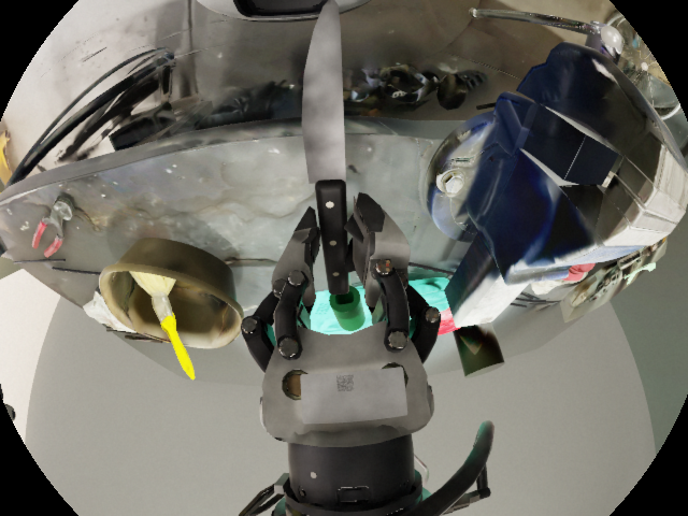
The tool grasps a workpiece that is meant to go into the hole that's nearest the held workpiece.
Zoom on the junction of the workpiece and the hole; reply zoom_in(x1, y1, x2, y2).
zoom_in(280, 230, 400, 350)
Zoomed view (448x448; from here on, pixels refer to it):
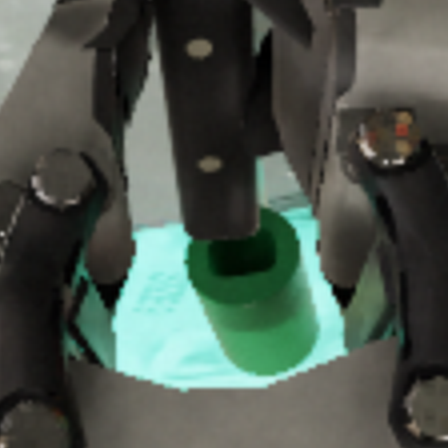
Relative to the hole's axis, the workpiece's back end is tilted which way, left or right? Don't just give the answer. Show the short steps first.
Leading end at (221, 224)
50 mm back along its center line: (208, 70)
If it were straight, that would be at (168, 81)
The difference has a component of 41.1 px right
At about 5.48 px/mm, that's 41.1 / 5.48 = 7.5 mm
Its back end leans asin(7.5 / 50) = 9° that way, so its leading end points left
Answer: right
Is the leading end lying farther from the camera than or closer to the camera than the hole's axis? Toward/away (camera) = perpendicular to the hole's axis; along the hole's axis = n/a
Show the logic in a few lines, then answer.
Leading end at (221, 224), hole at (241, 253)
Gap along the axis ≈ 28.2 mm
Pushed straight in, it lands at (242, 283)
Its miss has a component of 28.3 px closer to the camera
Scale that way ≈ 3.42 px/mm
Offset = 28.3 / 3.42 = 8.3 mm
Answer: closer
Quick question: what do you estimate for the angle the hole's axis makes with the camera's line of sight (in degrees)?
31 degrees
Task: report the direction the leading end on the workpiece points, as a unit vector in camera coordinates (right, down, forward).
[0.03, 0.66, 0.75]
